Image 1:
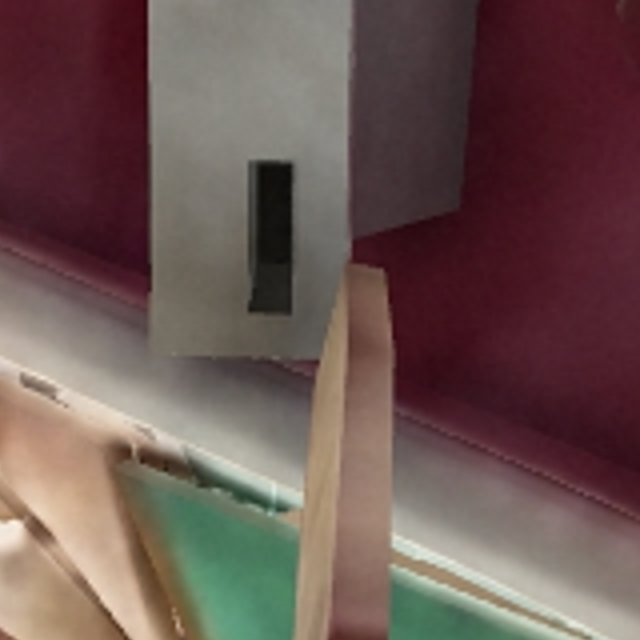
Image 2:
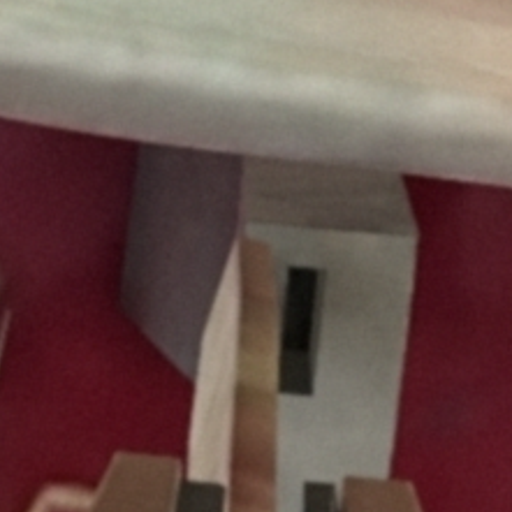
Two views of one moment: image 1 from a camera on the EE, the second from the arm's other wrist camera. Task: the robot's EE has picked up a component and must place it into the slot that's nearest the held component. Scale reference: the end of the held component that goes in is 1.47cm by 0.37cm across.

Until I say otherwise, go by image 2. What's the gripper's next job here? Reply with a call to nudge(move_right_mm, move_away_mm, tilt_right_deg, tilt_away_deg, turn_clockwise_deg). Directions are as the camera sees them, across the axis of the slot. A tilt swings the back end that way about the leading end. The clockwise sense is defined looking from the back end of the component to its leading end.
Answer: nudge(7.0, 7.1, 0, 1, -13)
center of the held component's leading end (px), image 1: [349, 325]
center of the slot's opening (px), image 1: [270, 238]
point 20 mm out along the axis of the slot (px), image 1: [258, 309]
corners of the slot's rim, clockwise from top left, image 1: [248, 160], [293, 161], [292, 314], [247, 313]
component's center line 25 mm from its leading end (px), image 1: [345, 436]
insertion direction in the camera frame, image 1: [0.04, -0.26, 0.97]
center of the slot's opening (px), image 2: [301, 331]
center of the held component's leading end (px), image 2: [236, 290]
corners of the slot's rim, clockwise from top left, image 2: [288, 265], [327, 268], [313, 397], [275, 393]
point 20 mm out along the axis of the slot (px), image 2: [305, 392]
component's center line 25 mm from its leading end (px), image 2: [234, 363]
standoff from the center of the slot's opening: 7 mm
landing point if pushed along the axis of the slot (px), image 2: [236, 273]
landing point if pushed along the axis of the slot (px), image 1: [350, 301]
